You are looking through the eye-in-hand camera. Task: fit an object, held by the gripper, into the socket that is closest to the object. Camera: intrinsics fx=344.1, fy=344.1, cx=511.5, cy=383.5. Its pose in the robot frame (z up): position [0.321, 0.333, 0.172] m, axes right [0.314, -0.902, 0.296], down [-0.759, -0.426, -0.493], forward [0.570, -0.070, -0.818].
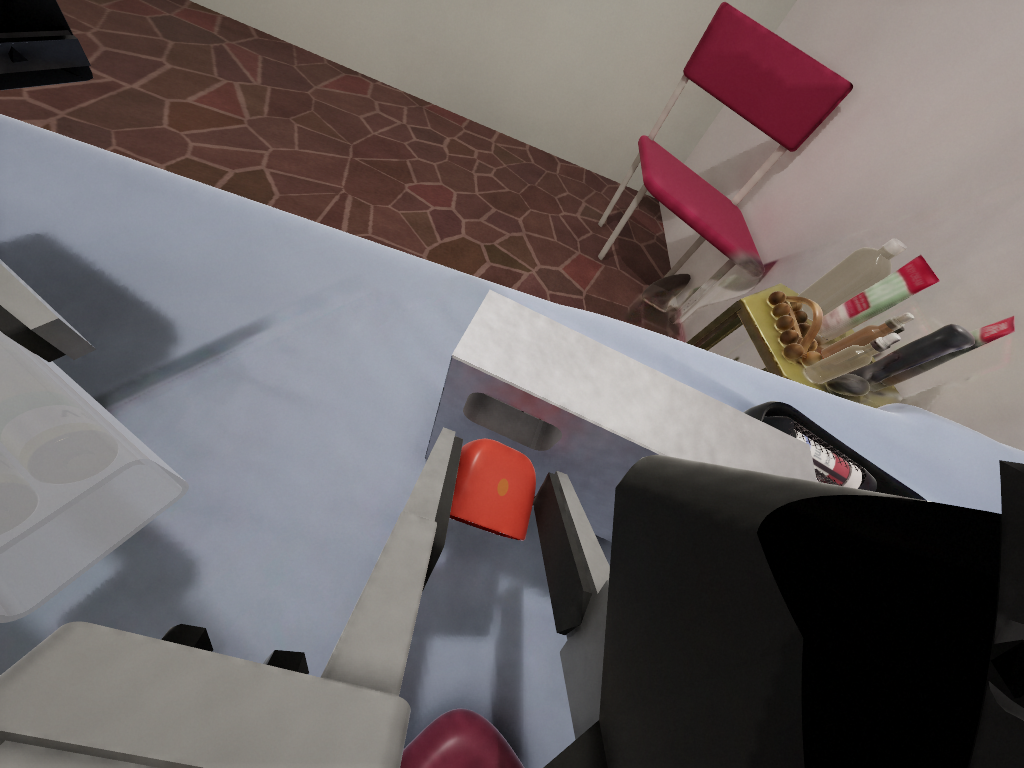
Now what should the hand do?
Swing the object's back end 4 degrees to the left and 9 degrees nearer to the camera, pivoting on its leading end. Twist it 18 degrees anticlockwise, as seen from its back end. Shift the object 4.4 mm nearer to the camera. Then guide it straight in.

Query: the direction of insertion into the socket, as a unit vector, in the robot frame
[1.00, 0.00, 0.00]

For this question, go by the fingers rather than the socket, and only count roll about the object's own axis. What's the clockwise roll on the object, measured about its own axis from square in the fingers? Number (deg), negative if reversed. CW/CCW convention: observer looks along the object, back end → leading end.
14

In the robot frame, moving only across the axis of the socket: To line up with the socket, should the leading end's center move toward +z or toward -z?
+z

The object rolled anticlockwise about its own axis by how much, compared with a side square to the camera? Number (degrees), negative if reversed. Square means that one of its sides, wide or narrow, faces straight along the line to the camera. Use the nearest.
-27

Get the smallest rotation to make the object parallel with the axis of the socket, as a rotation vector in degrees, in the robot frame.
[0, 8, -5]

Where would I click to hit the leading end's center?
[502, 447]

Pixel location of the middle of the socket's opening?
[510, 423]

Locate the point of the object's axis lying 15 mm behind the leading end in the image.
[488, 492]

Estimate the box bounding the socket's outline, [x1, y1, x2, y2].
[460, 387, 568, 454]

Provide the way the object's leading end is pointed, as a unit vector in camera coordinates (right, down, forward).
[0.27, -0.85, 0.44]

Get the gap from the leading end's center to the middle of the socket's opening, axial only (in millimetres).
7.2 mm

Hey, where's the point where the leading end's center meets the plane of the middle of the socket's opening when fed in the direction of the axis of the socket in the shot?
[509, 429]

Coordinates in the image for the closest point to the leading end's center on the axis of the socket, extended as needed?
[503, 441]

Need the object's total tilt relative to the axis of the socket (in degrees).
9 degrees
